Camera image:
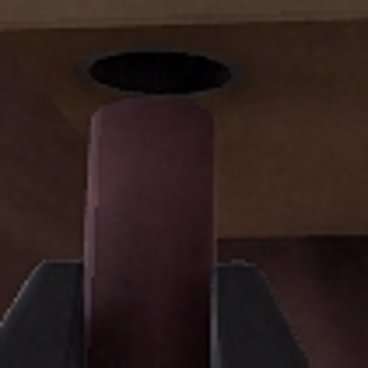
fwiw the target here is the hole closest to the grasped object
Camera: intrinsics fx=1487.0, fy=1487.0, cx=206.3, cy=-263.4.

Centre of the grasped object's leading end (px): [153, 120]
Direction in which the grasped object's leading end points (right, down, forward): [0.01, -0.81, 0.58]
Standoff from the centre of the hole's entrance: 3.3 mm
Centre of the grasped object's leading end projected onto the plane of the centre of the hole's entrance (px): [155, 79]
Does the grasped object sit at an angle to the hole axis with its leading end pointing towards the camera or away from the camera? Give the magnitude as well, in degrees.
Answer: Away, 6°
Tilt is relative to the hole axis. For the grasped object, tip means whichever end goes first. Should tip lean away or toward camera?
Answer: toward
